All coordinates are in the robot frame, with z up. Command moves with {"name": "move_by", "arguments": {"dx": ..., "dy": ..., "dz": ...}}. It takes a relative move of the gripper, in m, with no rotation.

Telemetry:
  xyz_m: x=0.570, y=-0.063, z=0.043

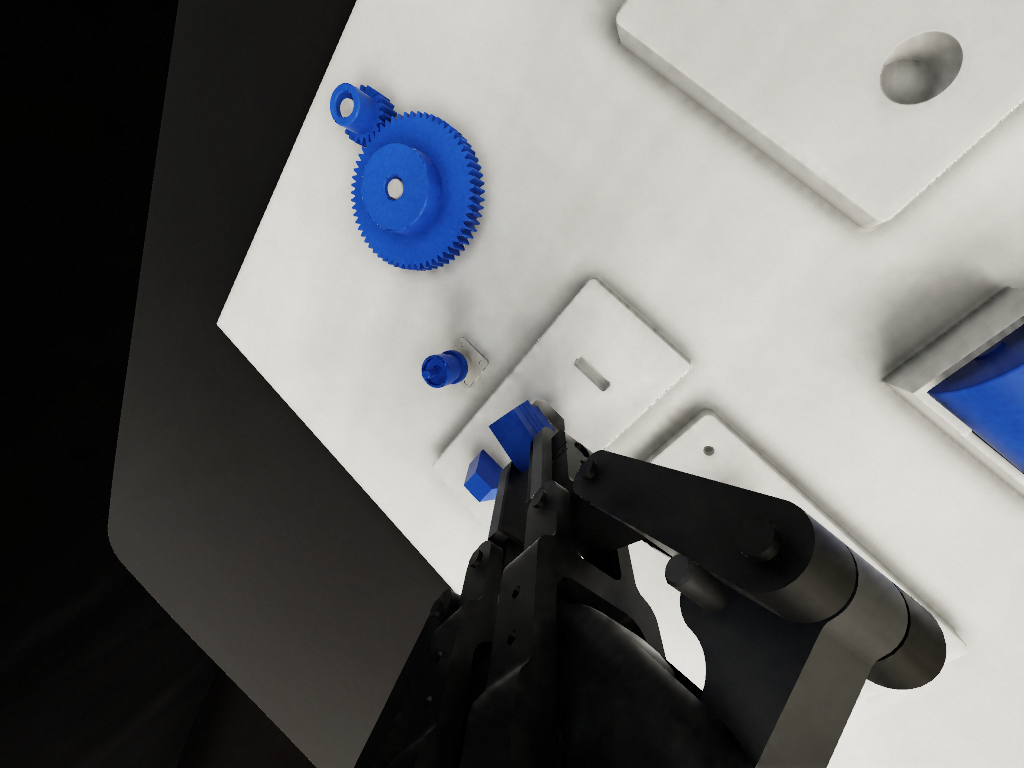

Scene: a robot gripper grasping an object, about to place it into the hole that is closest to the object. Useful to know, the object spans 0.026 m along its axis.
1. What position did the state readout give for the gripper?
x=0.570, y=-0.063, z=0.043
